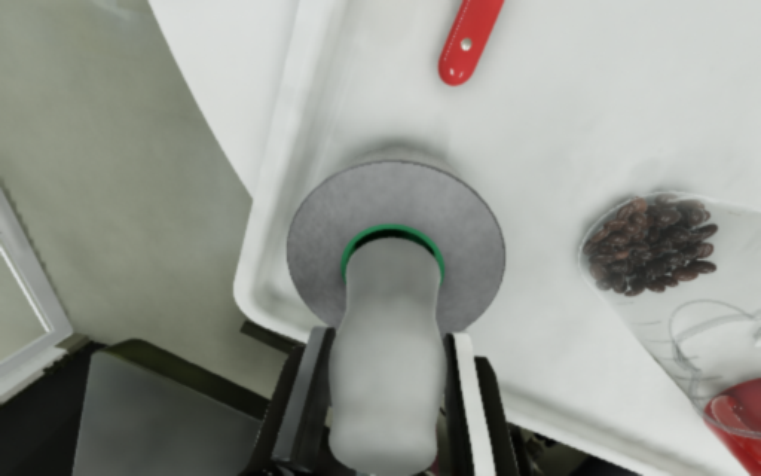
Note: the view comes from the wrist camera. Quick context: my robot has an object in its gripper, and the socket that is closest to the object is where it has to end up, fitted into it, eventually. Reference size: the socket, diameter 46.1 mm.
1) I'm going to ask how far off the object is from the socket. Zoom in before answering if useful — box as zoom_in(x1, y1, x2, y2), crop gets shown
zoom_in(240, 86, 630, 476)
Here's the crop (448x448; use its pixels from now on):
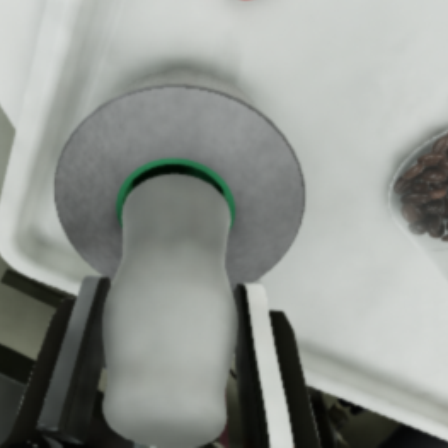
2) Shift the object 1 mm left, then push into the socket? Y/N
No. Swing the object's tail end 6° towards the camera, pivoting on its leading end. Then make that move, and slide it straight in.
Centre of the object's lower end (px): [175, 219]
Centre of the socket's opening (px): [174, 213]
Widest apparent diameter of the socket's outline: 107 px
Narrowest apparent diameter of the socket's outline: 90 px
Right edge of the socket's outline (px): [228, 218]
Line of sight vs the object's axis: 41°
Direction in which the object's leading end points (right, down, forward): [0.08, -0.53, 0.85]
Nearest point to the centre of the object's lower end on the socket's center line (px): [174, 218]
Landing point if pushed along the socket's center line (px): [176, 213]
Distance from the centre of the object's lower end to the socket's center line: 1 mm
